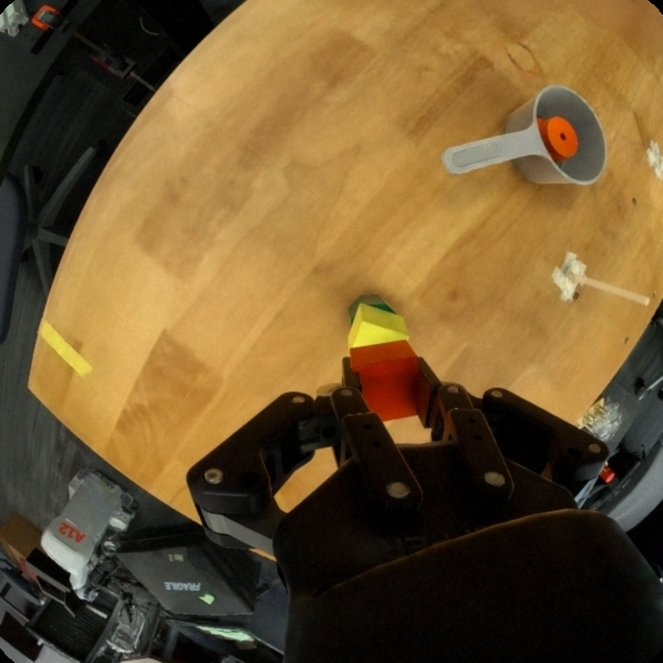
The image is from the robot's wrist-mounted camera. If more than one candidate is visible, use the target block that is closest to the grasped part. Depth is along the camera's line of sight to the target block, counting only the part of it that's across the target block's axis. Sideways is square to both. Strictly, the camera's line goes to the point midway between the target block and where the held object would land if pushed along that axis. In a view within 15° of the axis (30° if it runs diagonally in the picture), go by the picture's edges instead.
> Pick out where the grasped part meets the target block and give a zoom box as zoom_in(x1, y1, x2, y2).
zoom_in(310, 290, 450, 430)
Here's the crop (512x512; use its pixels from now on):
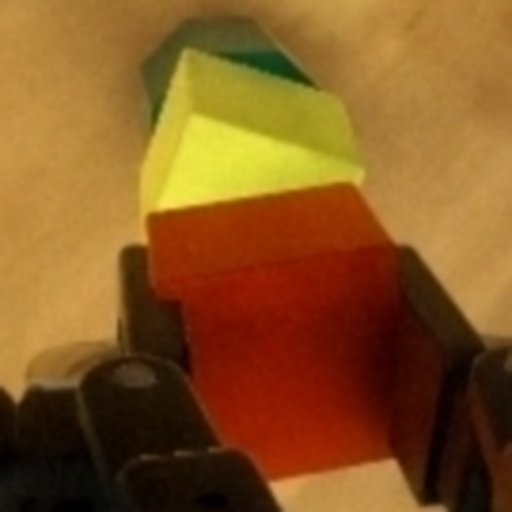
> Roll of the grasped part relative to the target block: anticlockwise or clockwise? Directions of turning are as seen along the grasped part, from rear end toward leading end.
Anticlockwise
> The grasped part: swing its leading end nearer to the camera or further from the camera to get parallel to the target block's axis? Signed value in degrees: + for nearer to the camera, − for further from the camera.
1
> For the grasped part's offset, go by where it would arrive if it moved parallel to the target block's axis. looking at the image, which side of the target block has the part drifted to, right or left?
left
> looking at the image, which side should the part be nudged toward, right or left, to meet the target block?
right
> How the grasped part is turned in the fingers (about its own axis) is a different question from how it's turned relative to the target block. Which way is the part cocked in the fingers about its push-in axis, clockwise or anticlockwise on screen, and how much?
anticlockwise, 9°
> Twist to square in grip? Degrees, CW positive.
+9°
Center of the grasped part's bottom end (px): [261, 291]
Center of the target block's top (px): [253, 212]
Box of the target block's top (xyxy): [137, 111, 368, 305]
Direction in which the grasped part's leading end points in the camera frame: [-0.02, -0.28, 0.96]
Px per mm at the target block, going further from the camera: 5.2
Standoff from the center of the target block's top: 32 mm
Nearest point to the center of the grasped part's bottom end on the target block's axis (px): [286, 283]
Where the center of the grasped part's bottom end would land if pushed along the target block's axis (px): [232, 218]
